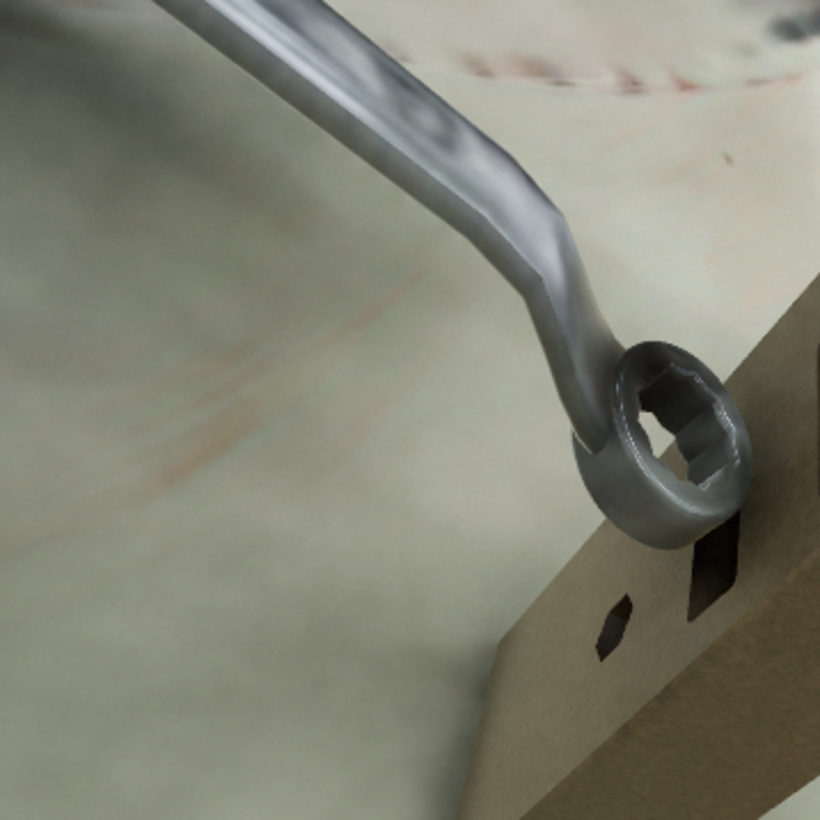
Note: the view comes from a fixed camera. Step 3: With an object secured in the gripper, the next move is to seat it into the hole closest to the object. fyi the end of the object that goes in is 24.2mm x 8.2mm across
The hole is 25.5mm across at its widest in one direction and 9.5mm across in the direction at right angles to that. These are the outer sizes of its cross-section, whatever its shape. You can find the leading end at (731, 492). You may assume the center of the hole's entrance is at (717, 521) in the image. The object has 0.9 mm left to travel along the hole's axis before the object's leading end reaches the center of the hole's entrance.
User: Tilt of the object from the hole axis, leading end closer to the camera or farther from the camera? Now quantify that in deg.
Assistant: Farther, 4°

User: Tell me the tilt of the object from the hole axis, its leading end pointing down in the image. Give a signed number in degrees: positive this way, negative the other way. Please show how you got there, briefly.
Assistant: Leading end at (731, 492)
50 mm back along its center line: (327, 198)
If it were straight, that would be at (291, 258)
The difference has a component of 67.8 px up in the image
At about 10.9 px/mm, that's 67.8 / 10.9 = 6.2 mm
Its tail end leans asin(6.2 / 50) = 7° that way, so its leading end points down in the image
Answer: 7
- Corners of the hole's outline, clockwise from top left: (745, 422), (736, 582), (686, 629), (701, 470)
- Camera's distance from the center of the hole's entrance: 13.0 cm
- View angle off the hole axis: 69°
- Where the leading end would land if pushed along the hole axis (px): (738, 496)
